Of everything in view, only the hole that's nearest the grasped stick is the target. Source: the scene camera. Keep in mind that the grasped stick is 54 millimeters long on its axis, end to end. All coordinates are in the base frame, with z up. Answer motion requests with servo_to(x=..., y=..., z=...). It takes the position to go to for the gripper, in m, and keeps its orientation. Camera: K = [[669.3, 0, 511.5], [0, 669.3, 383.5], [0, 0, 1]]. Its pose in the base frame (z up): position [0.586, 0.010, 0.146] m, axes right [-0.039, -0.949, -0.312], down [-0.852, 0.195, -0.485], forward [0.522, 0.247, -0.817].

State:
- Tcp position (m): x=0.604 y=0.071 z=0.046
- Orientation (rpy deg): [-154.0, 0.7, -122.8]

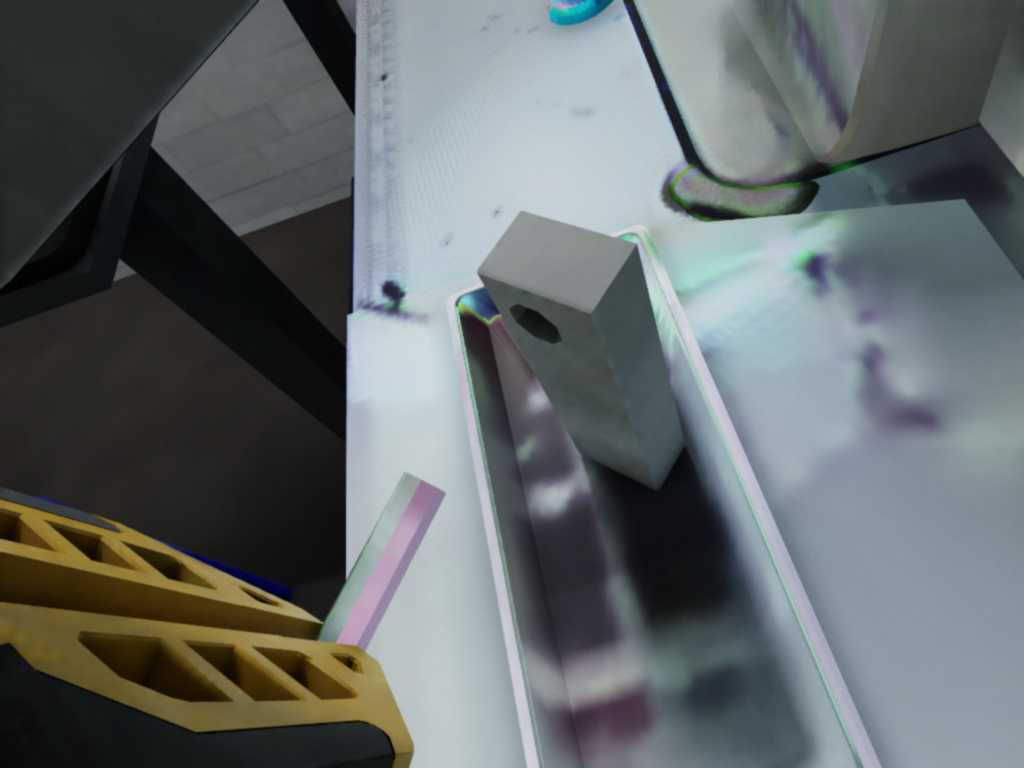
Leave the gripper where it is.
servo_to(x=0.604, y=0.071, z=0.046)

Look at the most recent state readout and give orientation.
[-154.0, 0.7, -122.8]
